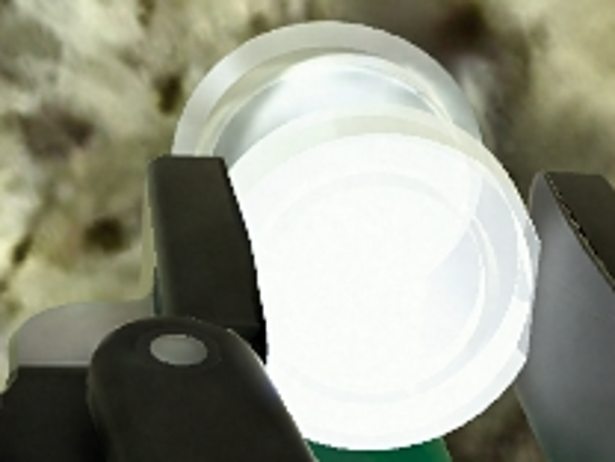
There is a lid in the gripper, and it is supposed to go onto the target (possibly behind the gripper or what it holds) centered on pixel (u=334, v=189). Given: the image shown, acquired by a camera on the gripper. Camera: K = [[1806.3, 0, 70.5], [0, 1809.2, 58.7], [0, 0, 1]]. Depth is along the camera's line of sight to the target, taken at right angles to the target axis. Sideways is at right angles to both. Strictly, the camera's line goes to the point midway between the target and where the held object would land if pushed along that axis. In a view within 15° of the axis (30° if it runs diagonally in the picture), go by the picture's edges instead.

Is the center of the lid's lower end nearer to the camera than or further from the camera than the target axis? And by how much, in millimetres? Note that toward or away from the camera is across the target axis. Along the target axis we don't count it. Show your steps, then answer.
Leading end at (363, 264), target at (334, 189)
Gap along the axis ≈ 11.0 mm
Pushed straight on, it lands at (349, 228)
Its miss has a component of 41.5 px further from the camera
Scale that way ≈ 9.52 px/mm
Offset = 41.5 / 9.52 = 4.4 mm
Answer: 4.4 mm further
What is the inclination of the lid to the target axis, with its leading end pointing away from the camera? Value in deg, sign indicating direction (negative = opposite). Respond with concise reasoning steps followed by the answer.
Leading end at (363, 264)
10 mm back along its center line: (379, 307)
If it were straight, that would be at (376, 300)
The difference has a component of 7.8 px further from the camera
At about 10.57 px/mm, that's 7.8 / 10.57 = 0.7 mm
Its rear end leans asin(0.7 / 10) = 4° that way, so its leading end points nearer to the camera
Answer: -4
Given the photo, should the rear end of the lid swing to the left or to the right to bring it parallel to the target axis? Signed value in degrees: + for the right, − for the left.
0
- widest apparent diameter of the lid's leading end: 338 px
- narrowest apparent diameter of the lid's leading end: 311 px
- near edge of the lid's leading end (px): (307, 113)
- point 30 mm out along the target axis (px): (372, 292)
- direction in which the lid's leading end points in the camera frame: [0.01, -0.28, 0.96]
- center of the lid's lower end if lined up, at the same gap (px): (347, 223)
